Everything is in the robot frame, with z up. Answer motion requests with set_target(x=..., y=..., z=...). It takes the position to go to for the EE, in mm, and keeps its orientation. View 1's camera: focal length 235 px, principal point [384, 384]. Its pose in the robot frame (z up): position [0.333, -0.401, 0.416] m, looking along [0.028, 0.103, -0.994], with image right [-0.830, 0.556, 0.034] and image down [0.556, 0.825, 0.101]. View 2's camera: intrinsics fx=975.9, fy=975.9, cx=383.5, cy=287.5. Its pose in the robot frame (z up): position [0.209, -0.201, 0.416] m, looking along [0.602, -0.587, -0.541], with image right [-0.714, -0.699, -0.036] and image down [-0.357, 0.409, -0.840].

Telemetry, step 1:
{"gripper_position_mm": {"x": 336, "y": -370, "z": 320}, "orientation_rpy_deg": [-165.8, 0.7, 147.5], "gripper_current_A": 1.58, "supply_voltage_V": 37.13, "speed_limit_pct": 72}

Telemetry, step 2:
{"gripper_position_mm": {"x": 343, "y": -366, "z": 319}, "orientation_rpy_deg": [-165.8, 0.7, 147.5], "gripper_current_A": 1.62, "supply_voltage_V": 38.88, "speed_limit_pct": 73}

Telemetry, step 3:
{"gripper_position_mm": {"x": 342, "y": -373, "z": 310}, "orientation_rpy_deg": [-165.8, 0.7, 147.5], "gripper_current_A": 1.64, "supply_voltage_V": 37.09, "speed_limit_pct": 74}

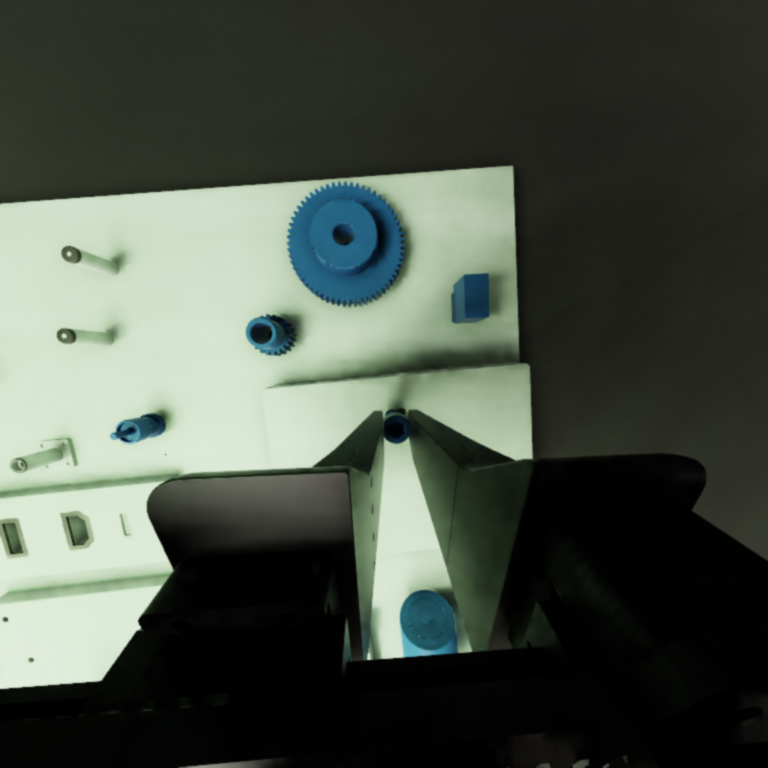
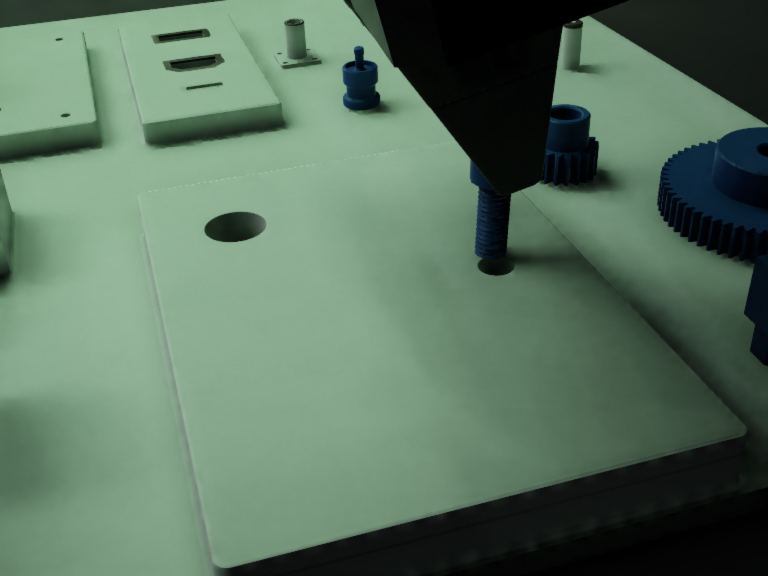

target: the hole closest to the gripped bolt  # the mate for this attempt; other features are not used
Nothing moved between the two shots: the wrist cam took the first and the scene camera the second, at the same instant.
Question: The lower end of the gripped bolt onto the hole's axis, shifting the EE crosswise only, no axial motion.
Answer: set_target(x=338, y=-370, z=310)

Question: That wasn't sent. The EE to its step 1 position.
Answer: set_target(x=336, y=-370, z=320)

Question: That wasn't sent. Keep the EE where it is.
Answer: set_target(x=342, y=-373, z=310)
